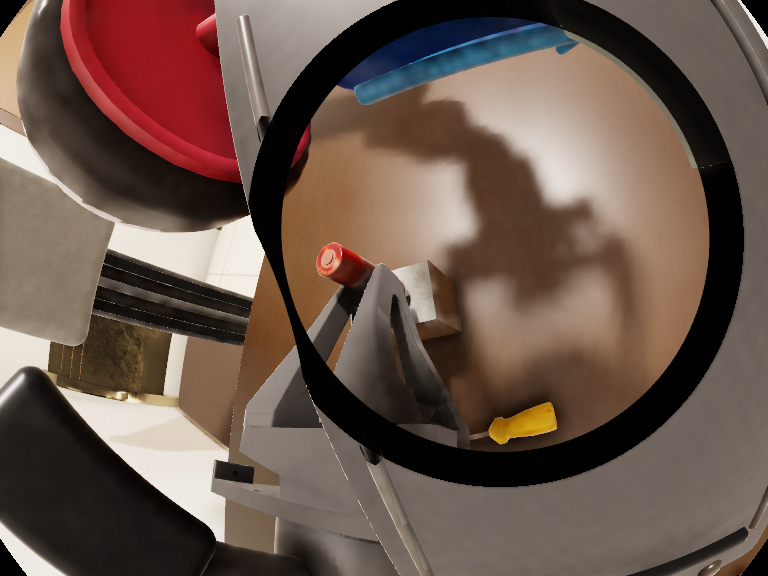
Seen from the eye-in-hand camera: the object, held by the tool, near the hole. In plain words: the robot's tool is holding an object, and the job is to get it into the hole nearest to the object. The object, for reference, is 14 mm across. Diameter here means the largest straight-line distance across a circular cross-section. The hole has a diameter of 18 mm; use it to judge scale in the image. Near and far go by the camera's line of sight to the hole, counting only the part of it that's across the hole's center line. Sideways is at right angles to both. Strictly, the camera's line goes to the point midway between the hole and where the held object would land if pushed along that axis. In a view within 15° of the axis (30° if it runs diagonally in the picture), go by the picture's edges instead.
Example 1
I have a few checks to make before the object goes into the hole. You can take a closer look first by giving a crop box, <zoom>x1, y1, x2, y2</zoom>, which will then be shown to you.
<zoom>310, 240, 440, 370</zoom>
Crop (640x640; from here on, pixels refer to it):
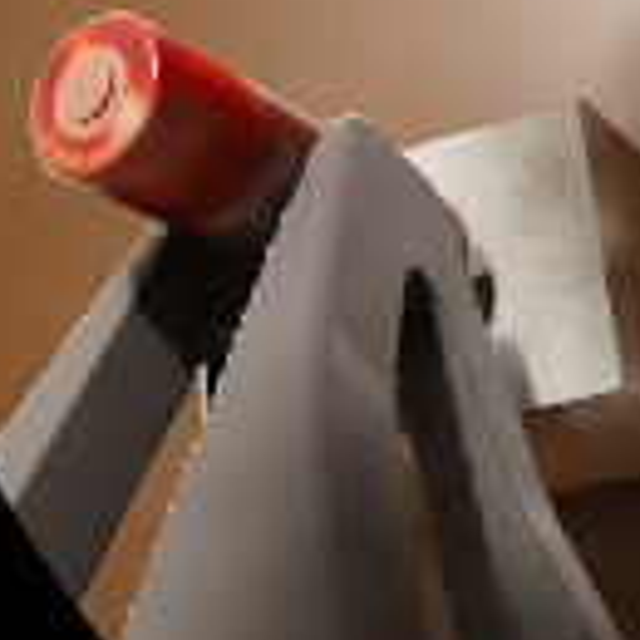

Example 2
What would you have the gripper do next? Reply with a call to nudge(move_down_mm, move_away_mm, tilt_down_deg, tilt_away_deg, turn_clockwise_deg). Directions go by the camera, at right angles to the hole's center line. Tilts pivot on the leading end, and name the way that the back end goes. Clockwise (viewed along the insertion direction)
nudge(3.9, 0.3, -1, -4, 0)

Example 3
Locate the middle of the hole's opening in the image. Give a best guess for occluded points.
[417, 302]

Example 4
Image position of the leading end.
[412, 258]

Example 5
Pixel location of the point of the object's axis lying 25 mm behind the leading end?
[269, 184]

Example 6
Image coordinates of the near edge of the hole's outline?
[485, 338]

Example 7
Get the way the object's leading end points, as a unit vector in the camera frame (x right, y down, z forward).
[0.54, 0.27, 0.80]

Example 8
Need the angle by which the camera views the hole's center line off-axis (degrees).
30 deg

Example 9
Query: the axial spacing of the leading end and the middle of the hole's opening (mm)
5.7 mm

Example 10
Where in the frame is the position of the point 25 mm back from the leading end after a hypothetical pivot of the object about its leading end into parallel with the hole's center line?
[283, 188]

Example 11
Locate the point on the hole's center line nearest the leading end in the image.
[392, 290]

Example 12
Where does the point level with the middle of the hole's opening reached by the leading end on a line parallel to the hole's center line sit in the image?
[436, 271]
